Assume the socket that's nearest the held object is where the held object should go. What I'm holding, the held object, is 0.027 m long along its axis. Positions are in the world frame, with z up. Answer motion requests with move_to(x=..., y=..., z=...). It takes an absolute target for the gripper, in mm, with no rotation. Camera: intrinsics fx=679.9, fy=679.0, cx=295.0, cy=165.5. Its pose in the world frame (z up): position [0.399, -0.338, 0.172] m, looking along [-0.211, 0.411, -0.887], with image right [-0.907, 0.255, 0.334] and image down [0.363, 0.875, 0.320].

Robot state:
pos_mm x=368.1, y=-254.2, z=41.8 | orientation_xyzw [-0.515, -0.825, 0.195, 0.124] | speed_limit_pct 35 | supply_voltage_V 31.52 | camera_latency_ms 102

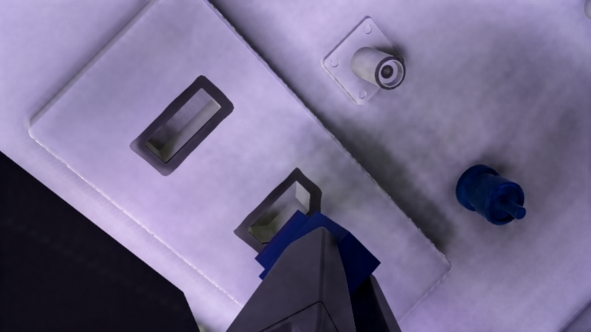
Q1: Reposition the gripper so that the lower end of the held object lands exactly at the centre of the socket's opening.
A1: move_to(x=365.0, y=-257.1, z=33.3)
